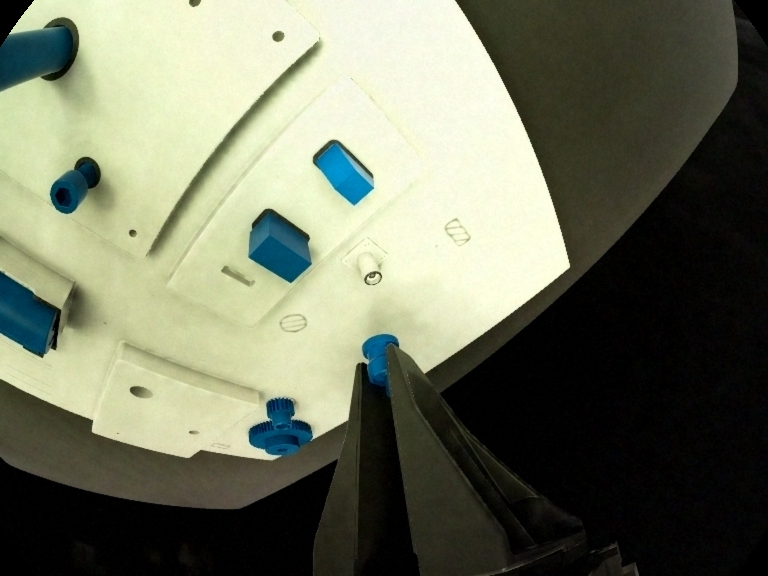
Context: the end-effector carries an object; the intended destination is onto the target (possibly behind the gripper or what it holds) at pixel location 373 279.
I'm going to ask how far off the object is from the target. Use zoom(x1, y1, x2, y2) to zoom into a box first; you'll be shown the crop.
zoom(280, 220, 440, 380)
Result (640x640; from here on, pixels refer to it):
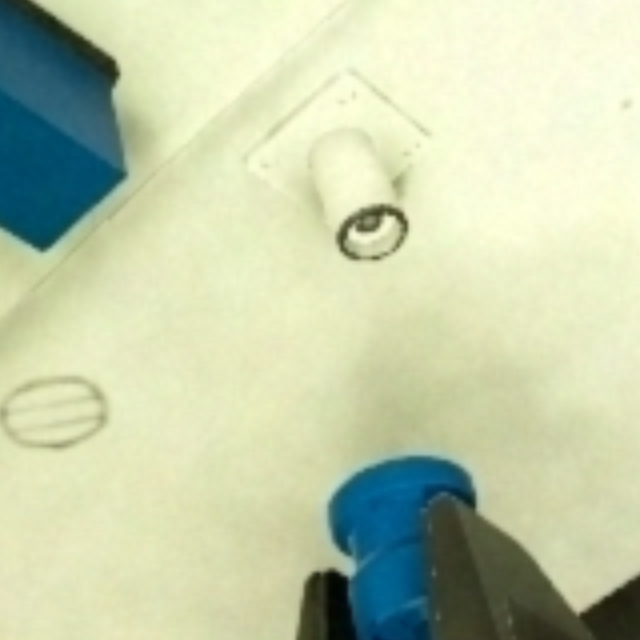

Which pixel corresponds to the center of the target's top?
(374, 236)

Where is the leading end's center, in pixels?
(398, 496)

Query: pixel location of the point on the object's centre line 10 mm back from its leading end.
(420, 585)

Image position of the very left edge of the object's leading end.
(327, 517)

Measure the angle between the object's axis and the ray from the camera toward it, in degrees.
59°

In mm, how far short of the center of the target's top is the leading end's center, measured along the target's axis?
32.6 mm

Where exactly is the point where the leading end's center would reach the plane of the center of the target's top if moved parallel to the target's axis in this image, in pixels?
(317, 268)

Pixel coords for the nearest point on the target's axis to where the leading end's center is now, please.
(465, 461)

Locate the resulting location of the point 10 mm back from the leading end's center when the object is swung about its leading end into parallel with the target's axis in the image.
(429, 581)

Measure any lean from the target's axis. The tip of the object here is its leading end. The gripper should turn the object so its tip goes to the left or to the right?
So the tip goes to the left.

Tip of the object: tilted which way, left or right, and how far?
5° to the right

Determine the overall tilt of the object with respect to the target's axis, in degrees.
5°
